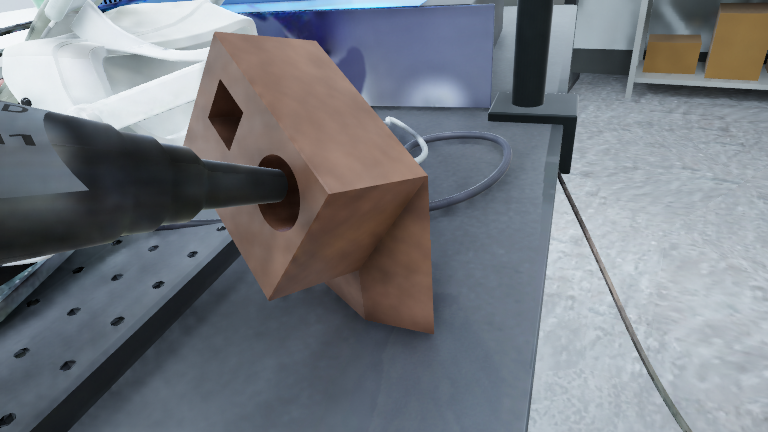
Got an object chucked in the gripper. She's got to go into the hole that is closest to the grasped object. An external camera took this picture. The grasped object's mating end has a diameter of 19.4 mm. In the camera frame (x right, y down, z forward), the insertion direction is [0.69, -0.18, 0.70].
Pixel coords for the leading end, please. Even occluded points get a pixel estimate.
(277, 185)
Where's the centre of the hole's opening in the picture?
(276, 193)
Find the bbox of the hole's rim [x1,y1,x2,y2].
[254, 154, 300, 232]
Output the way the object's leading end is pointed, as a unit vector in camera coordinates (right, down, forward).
[0.65, -0.04, 0.76]
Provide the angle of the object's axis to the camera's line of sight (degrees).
53
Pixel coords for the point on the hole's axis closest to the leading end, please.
(268, 195)
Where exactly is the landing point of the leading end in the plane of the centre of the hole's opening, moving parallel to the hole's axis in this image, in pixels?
(285, 184)
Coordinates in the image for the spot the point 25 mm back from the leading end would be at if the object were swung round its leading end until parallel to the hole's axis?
(199, 198)
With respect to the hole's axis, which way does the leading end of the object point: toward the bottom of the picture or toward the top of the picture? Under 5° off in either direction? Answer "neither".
down
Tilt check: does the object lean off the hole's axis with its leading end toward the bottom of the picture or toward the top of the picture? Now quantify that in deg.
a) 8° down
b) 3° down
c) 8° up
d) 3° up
a
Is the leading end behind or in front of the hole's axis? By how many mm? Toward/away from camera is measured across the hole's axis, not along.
6.0 mm in front
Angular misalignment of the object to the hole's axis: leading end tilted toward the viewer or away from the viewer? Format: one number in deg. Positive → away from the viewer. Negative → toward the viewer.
5
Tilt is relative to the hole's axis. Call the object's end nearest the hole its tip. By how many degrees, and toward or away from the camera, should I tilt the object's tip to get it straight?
5 degrees, toward the camera.
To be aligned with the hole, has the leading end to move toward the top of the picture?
no
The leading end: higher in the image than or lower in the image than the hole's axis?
higher
